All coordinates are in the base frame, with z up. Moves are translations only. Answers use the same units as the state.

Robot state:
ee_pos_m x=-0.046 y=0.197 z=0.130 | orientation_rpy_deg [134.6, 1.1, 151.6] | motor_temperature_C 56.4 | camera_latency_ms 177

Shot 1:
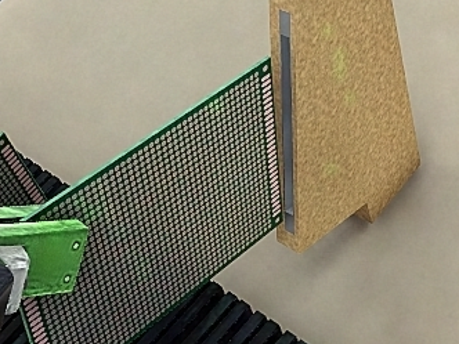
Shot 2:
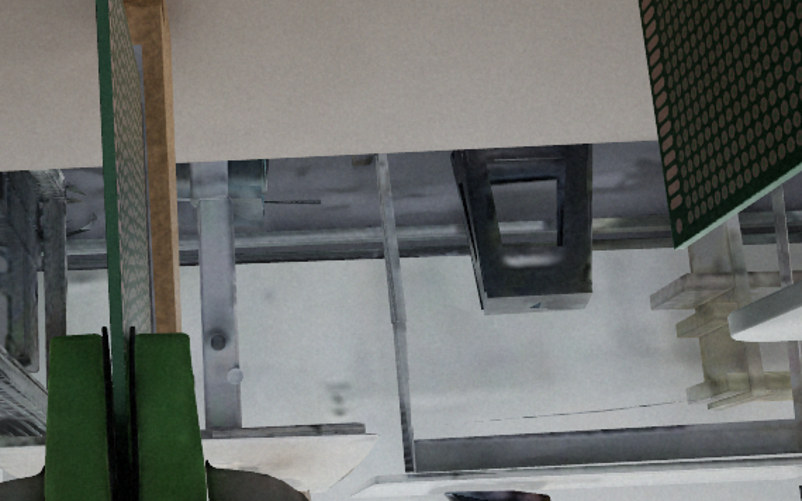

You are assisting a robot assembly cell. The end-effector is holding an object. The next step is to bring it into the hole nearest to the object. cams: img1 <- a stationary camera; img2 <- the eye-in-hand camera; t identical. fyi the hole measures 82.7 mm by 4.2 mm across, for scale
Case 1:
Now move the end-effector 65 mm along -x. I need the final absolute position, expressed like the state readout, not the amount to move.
x=-0.111 y=0.197 z=0.130
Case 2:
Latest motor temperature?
56.4 C
